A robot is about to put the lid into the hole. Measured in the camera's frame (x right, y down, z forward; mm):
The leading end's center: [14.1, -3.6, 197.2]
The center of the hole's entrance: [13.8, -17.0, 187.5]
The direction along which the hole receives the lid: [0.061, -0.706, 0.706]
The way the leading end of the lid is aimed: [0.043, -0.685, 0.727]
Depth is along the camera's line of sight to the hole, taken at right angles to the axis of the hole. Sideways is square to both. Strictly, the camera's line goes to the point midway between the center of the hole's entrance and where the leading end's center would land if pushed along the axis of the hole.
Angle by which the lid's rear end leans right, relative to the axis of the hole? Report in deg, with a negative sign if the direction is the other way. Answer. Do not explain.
+1

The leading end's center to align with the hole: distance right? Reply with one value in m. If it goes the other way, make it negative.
+0.0001

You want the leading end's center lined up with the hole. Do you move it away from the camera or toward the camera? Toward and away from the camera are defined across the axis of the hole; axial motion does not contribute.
Toward

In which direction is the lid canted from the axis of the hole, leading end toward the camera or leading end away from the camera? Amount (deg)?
Away, 2 degrees
